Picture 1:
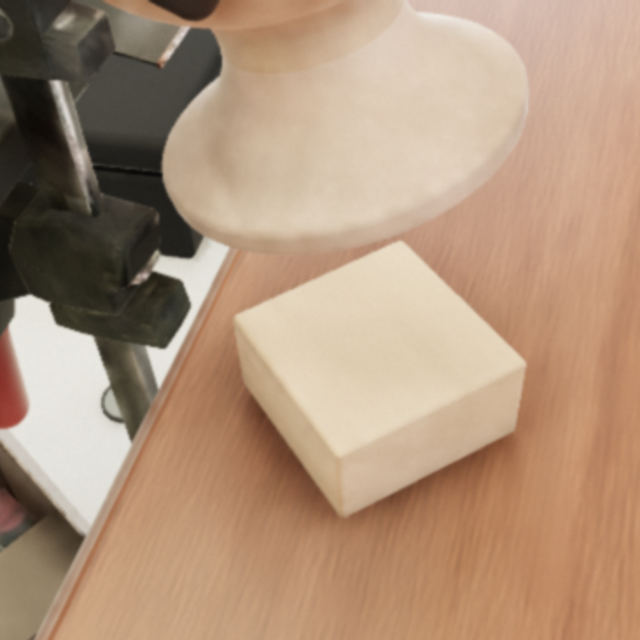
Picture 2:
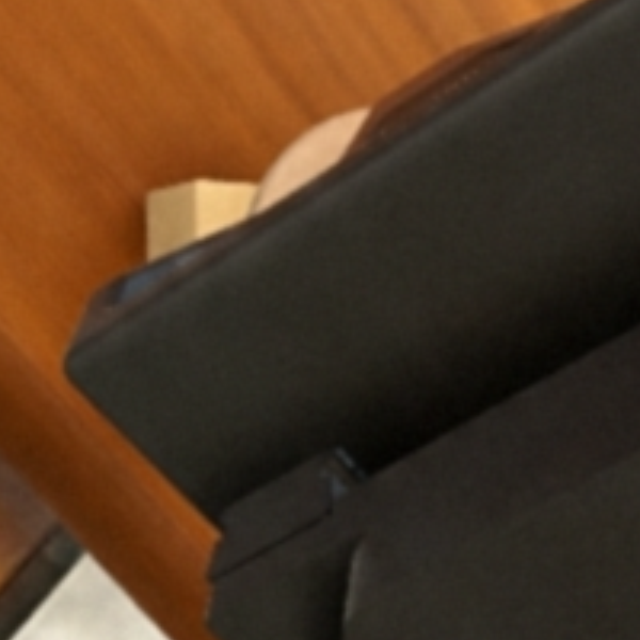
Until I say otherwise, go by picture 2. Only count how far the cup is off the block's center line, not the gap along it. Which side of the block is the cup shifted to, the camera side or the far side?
The camera side, 5.3 mm.
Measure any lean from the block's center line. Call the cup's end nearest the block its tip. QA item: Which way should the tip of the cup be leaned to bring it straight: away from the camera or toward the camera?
The tip should be leaned 8.9° toward the camera.
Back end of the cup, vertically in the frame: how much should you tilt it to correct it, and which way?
6.6°, up
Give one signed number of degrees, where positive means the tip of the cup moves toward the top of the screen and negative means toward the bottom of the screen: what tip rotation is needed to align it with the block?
-6.6
